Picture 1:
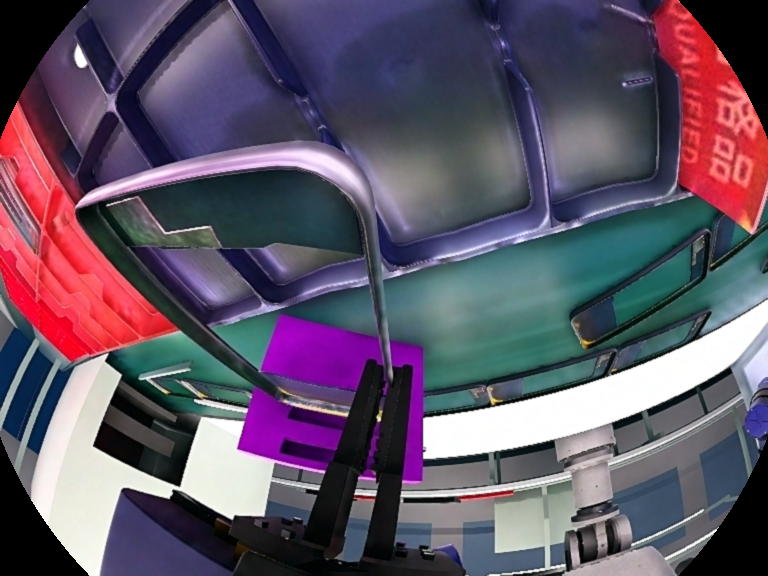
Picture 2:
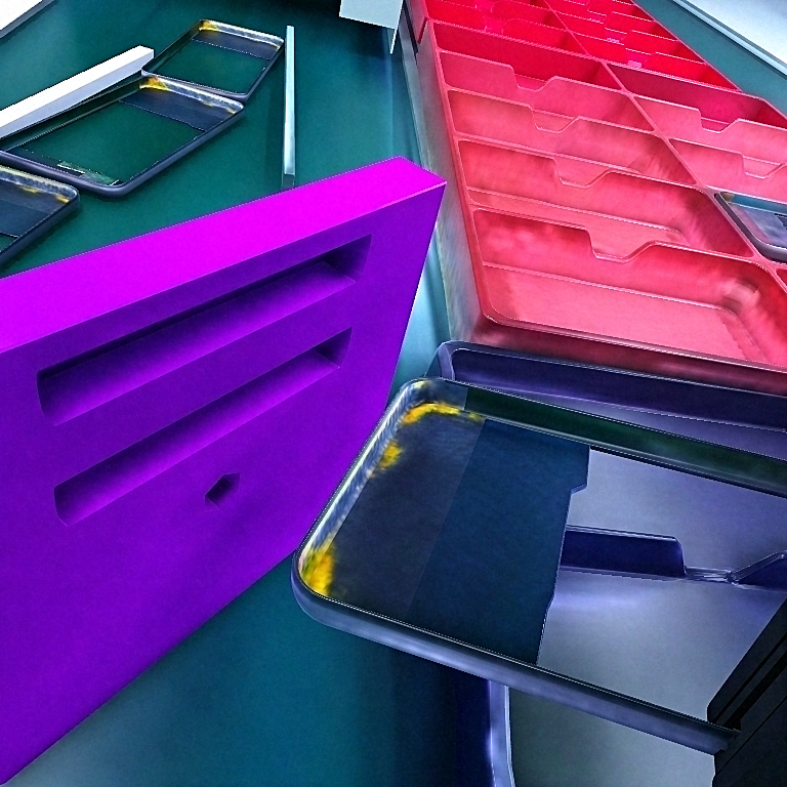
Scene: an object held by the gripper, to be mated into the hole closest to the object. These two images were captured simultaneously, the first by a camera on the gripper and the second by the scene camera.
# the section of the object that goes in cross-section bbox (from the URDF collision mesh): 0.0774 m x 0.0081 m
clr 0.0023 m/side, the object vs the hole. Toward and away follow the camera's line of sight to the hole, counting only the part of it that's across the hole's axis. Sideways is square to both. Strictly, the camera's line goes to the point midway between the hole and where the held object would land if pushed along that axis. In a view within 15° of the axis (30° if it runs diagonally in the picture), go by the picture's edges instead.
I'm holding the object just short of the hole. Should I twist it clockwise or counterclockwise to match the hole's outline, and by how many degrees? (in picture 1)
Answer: Counterclockwise, 4 degrees.
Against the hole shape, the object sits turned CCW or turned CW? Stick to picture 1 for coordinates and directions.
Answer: CW
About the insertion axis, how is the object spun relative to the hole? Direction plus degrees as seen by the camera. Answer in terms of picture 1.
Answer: CW 4°
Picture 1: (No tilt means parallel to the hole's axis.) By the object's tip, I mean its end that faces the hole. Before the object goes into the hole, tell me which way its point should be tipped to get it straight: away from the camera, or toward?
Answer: Toward
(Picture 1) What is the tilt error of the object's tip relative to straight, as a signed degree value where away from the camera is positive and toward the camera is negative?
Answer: +15°
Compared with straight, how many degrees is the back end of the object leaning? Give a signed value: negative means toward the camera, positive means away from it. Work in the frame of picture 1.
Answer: -15°
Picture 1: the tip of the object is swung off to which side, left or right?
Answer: right
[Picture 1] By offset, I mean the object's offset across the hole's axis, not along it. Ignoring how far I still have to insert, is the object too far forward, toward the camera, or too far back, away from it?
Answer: It's too far forward.
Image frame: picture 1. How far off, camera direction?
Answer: 3.8 mm too close to the camera.
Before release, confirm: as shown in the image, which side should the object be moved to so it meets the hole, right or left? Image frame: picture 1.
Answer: Right
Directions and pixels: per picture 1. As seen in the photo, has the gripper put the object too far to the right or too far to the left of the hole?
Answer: It has put it too far to the left.
